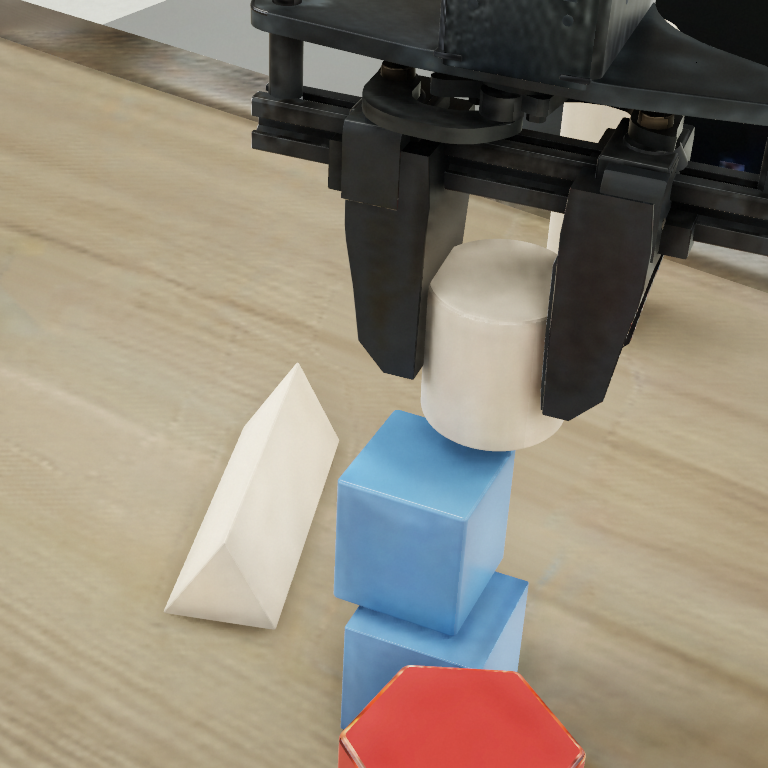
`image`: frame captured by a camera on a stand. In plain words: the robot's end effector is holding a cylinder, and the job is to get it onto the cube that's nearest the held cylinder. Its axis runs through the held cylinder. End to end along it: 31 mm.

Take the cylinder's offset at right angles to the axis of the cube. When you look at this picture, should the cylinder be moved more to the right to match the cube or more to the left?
left

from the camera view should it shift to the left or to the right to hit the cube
to the left

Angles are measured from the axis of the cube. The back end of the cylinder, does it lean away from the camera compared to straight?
No

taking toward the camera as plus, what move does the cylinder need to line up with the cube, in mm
+10.7 mm

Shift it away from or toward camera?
Toward
